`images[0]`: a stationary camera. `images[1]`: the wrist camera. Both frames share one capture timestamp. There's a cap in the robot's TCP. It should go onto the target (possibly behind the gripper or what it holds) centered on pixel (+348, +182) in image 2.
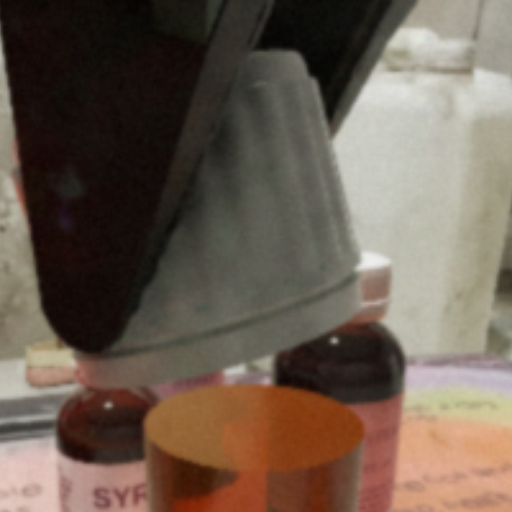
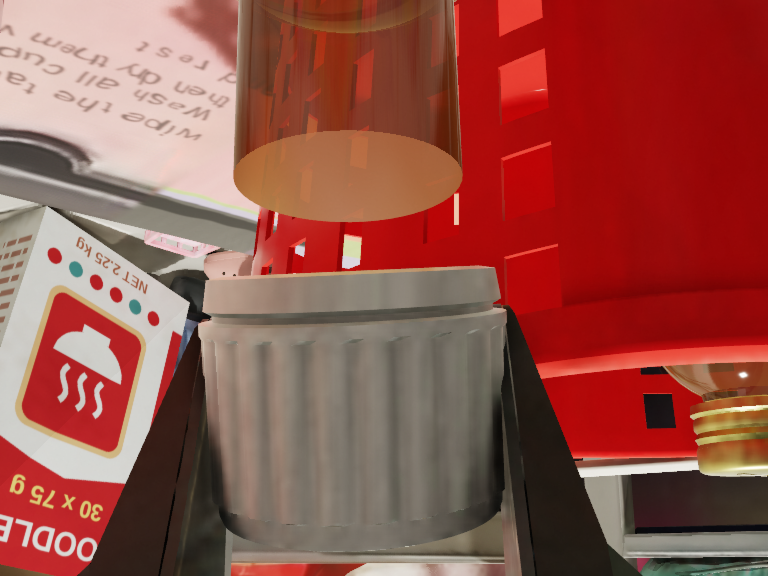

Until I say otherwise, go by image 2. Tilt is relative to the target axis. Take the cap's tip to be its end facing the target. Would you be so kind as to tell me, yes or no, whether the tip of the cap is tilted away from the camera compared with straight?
No

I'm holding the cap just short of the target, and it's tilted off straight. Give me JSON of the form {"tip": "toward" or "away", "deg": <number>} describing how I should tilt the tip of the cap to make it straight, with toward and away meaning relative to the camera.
{"tip": "away", "deg": 17}

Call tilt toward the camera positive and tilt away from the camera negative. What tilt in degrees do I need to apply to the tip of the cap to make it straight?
-17°

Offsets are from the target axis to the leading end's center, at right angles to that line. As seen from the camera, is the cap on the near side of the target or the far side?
far

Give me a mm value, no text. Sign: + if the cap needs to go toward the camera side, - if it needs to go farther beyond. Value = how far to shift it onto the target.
4.0

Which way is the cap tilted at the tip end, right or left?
Left
